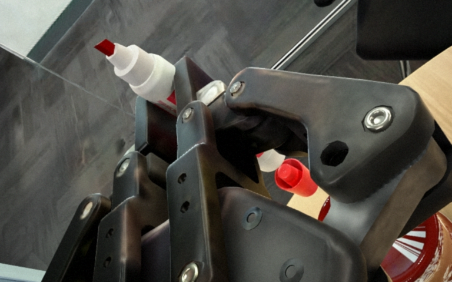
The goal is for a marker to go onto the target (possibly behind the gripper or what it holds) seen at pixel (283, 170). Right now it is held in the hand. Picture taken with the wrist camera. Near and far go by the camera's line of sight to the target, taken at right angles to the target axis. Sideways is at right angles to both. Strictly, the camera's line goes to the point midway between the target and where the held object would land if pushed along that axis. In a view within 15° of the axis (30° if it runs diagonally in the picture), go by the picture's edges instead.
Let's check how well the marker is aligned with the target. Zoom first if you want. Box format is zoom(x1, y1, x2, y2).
zoom(230, 110, 330, 210)
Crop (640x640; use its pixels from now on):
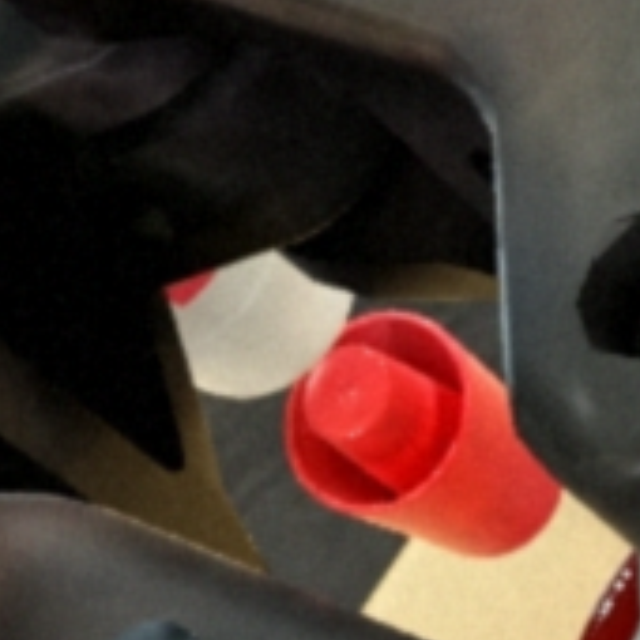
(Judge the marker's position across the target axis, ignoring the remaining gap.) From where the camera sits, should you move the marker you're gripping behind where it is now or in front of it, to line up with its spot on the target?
Behind
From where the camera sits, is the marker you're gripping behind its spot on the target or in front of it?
In front
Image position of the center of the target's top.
[343, 391]
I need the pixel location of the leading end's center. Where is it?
[261, 296]
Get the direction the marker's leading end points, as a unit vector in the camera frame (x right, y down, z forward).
[0.60, 0.37, 0.71]
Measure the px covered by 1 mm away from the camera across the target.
9.3
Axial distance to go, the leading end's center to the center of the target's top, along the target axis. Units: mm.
19 mm
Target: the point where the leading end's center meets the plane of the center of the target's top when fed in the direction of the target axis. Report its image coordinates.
[375, 370]
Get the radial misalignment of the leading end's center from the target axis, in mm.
3 mm
